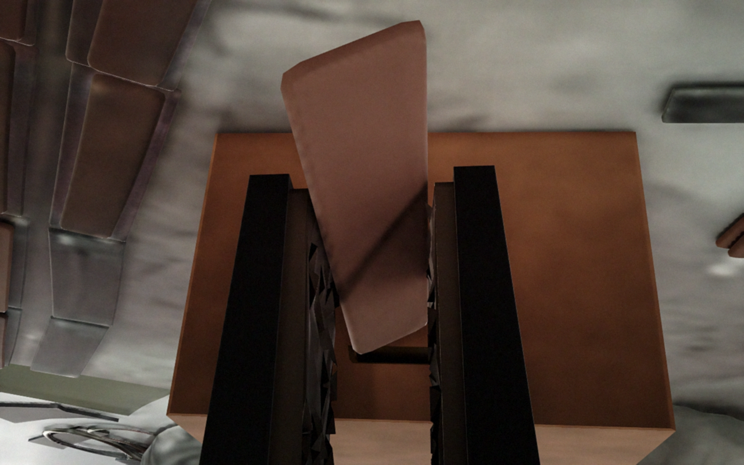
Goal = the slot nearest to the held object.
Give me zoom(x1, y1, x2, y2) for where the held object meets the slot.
zoom(300, 180, 490, 370)
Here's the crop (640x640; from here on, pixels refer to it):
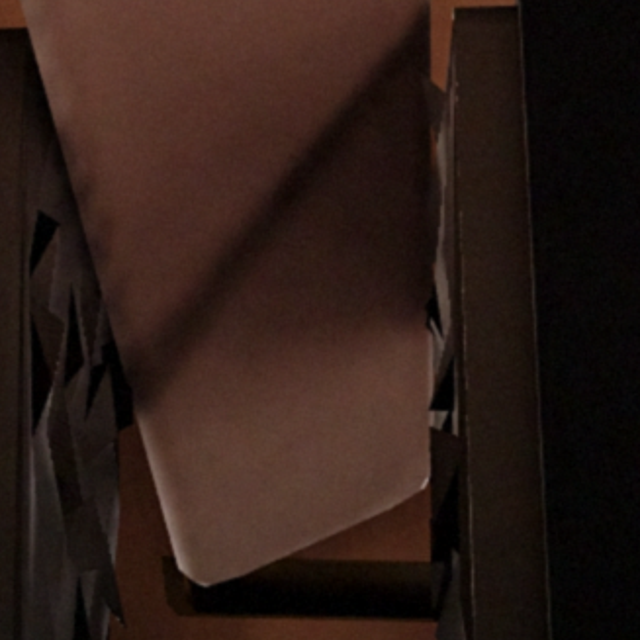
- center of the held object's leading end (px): (313, 536)
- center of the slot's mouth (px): (323, 589)
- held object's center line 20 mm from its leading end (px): (290, 360)
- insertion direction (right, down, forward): [0.08, 0.46, 0.88]
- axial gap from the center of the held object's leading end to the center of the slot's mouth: 8.9 mm
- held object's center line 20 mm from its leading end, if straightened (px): (285, 359)
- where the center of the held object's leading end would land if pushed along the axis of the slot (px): (323, 599)
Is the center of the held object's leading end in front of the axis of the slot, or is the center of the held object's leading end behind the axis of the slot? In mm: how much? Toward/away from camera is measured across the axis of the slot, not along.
0.5 mm in front
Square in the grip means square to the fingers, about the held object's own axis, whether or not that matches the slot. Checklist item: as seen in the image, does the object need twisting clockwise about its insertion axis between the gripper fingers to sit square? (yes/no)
Yes
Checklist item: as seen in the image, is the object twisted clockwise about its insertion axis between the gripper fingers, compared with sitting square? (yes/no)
No
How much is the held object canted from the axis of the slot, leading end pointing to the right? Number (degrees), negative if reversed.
0
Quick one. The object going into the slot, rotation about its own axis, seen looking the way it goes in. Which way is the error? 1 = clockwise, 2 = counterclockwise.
2
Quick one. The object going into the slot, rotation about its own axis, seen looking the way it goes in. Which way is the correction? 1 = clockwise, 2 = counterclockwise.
1
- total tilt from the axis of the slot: 1 deg
